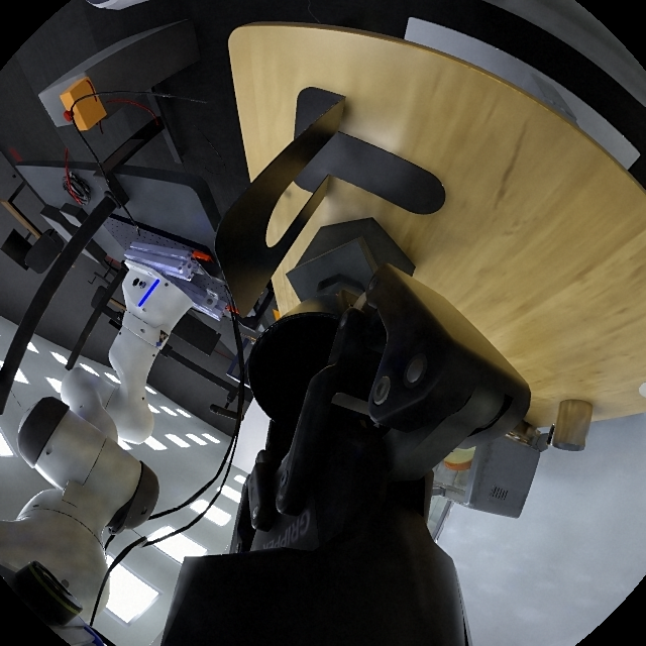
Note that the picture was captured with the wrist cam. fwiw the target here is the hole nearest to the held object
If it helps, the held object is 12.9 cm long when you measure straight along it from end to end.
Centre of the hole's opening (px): (341, 302)
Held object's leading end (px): (341, 311)
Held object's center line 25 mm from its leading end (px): (338, 319)
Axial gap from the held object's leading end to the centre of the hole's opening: 16.2 mm
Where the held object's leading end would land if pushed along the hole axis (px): (345, 304)
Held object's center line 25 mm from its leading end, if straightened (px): (333, 323)
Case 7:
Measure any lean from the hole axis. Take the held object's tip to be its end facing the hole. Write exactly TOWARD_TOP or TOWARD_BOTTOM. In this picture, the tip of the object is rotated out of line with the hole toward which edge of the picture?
TOWARD_BOTTOM
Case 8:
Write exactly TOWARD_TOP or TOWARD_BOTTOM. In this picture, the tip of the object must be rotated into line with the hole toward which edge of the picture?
TOWARD_TOP
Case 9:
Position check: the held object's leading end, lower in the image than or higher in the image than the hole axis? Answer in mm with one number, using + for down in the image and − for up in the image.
1.1
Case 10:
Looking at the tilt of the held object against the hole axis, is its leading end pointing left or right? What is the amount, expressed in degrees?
10 degrees left
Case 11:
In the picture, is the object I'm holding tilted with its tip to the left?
Yes
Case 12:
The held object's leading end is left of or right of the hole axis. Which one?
Right
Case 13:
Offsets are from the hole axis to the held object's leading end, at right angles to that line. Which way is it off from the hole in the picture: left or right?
Right
